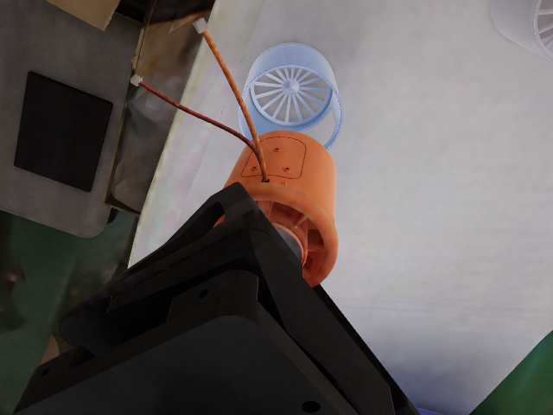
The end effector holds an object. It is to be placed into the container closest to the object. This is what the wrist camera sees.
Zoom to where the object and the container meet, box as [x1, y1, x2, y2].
[150, 30, 420, 300]
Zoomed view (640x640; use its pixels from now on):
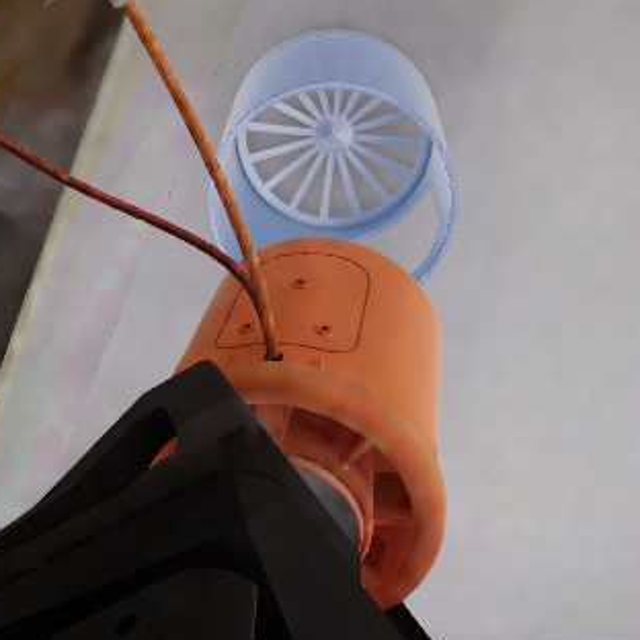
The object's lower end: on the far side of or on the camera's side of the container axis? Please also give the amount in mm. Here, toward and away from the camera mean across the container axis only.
Far side, 17.7 mm
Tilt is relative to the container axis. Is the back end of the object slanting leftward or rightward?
It slants leftward.
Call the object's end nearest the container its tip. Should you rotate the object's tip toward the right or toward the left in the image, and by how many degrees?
Toward the left, 7°
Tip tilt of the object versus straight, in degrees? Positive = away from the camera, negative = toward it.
-6°
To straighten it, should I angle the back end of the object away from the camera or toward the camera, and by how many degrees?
Toward the camera, 6 degrees
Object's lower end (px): [323, 341]
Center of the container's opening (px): [332, 207]
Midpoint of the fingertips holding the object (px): [275, 498]
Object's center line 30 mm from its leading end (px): [300, 426]
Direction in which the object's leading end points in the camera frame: [0.16, -0.59, 0.79]
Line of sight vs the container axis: 21 deg
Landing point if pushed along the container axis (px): [325, 280]
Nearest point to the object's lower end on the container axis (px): [331, 263]
